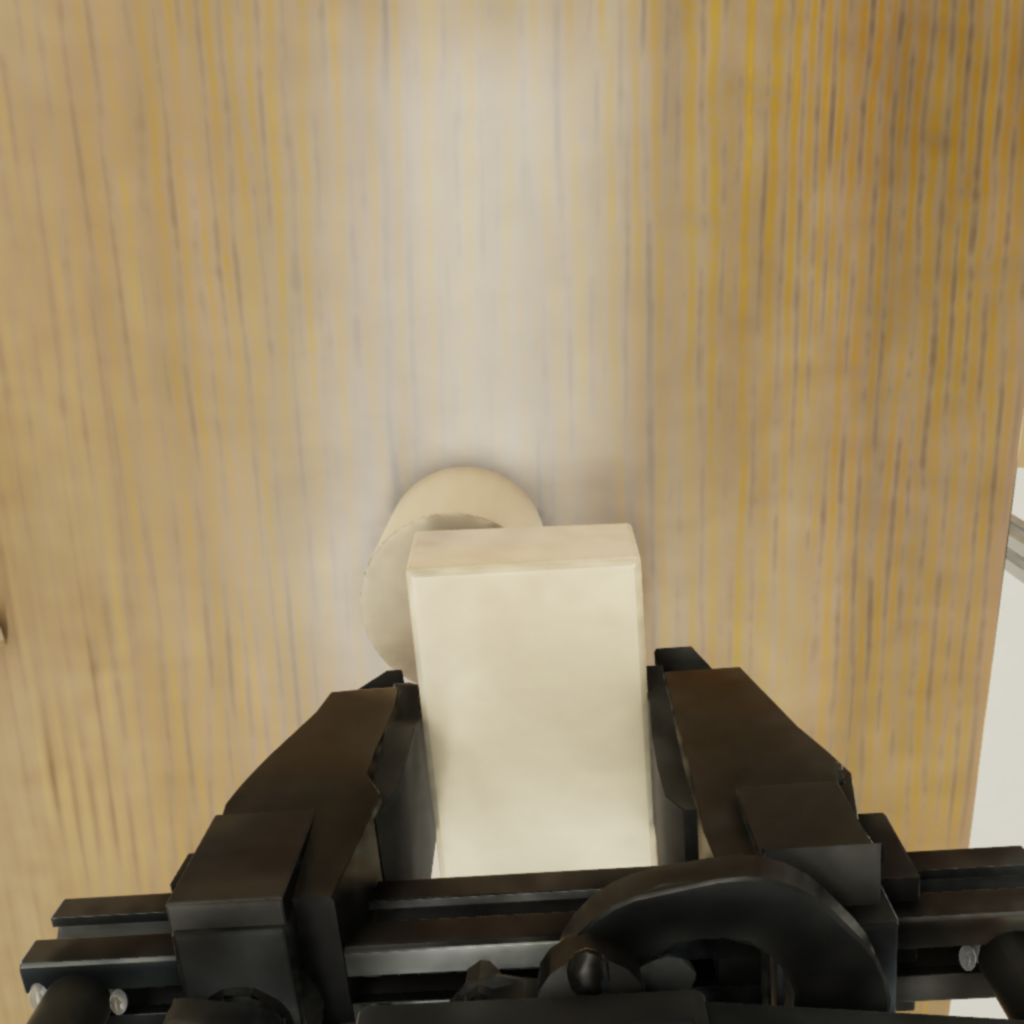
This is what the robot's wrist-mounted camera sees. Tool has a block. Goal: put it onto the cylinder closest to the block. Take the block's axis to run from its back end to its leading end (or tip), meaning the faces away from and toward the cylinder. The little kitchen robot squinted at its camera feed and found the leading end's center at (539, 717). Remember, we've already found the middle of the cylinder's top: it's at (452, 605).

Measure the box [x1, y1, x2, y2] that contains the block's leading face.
[414, 516, 650, 893]
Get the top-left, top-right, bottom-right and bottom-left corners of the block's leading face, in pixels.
(414, 532), (632, 516), (650, 883), (458, 893)
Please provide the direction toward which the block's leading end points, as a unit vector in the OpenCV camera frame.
[0.03, -0.32, 0.95]
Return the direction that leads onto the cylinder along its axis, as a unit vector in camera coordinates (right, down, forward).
[0.02, -0.28, 0.96]
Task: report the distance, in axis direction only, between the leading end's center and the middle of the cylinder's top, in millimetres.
10.9
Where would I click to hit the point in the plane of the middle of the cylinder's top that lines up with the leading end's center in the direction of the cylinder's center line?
(538, 684)
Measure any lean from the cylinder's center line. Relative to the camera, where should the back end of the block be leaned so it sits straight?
Toward the camera
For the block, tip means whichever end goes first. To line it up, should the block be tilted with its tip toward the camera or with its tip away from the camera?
Tilt it 2° with its tip away from the camera.
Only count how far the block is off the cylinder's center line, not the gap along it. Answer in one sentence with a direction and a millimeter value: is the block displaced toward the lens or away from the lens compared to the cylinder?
It is displaced 12.5 mm away from the lens.
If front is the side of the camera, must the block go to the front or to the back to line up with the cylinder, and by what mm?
To the front, 12.5 mm.
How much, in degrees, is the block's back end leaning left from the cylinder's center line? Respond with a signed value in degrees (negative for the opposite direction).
1
